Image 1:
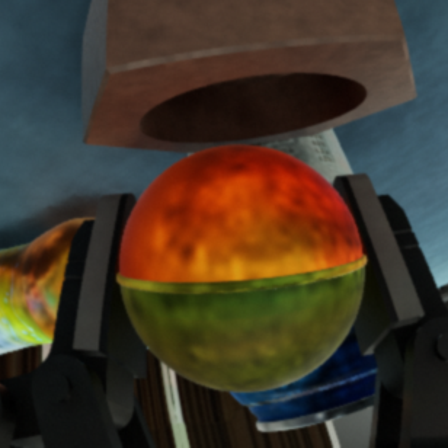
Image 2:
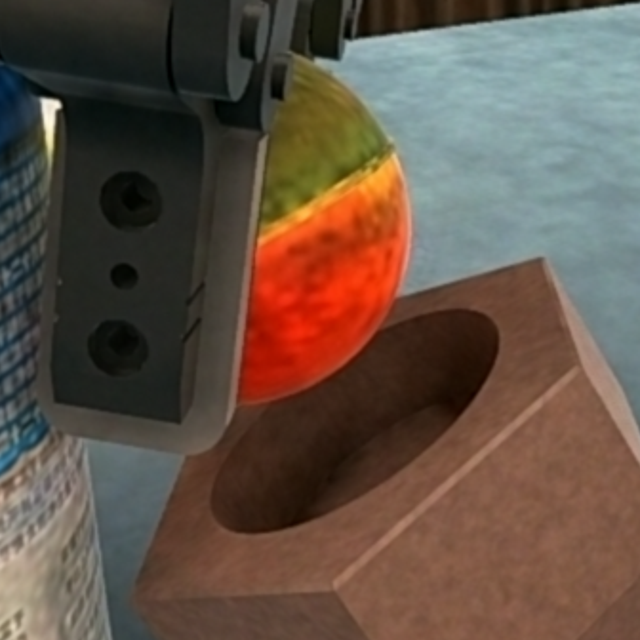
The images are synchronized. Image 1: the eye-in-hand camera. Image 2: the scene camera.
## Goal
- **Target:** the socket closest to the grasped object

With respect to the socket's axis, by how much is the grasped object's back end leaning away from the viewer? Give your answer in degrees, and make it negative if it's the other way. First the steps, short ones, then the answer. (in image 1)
If it were straight, the grasped object would be seen about 80° from end-on
It's seen about 76° from end-on
Its back end leans 80 - 76 = 4° toward the viewer, so its leading end points away from the viewer
=> -4
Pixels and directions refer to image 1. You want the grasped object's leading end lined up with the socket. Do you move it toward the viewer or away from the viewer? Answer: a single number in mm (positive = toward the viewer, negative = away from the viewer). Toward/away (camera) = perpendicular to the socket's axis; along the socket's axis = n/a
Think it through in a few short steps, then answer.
Image 1: leading end at (232,148), socket at (254,116)
Image 2: leading end at (314,375), socket at (352,410)
Let g be the gap along the axis, d the offset away from image 1's camera, and s the offset to the right in image 1
s ≈ -5.2 mm
In image 1 it looks 5.9 mm out along the axis: 0.97 g + 0.25 d + 0.01 s = 5.9
In image 2 it looks -1.8 mm across the axis (right is positive): -0.96 d - 0.29 s = -1.8
Solving: g = 5.2 mm, d = 3.4 mm
=> 3.4
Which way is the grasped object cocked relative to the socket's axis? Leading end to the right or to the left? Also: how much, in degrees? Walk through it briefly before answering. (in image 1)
Leading end at (232,148)
30 mm back along its center line: (244,294)
If it were straight, that would be at (256,290)
The difference has a component of 11.8 px to the left
At about 4.86 px/mm, that's 11.8 / 4.86 = 2.4 mm
Its back end leans asin(2.4 / 30) = 5° that way, so its leading end points to the right
=> 5° right
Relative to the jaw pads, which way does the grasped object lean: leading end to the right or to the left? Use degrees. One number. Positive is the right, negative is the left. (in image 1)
1
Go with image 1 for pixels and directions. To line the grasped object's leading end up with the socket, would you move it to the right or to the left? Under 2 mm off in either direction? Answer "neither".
right
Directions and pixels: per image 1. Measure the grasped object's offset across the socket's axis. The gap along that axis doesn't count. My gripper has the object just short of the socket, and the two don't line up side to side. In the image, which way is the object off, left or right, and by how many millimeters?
Left, 5.2 mm
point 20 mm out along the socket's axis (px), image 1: (269,215)
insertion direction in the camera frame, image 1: [-0.16, -0.98, 0.09]
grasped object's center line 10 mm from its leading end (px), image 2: (281,313)
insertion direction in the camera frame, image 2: [0.51, 0.83, 0.22]
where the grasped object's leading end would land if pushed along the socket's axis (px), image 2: (333,404)
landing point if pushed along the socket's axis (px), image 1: (229,124)
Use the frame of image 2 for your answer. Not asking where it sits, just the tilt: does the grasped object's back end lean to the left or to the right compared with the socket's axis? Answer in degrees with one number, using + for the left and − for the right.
-5
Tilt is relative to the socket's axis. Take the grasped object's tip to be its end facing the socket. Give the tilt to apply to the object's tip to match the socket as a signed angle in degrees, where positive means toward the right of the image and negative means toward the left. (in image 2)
+5°
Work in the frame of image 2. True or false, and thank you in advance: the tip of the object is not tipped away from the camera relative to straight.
True
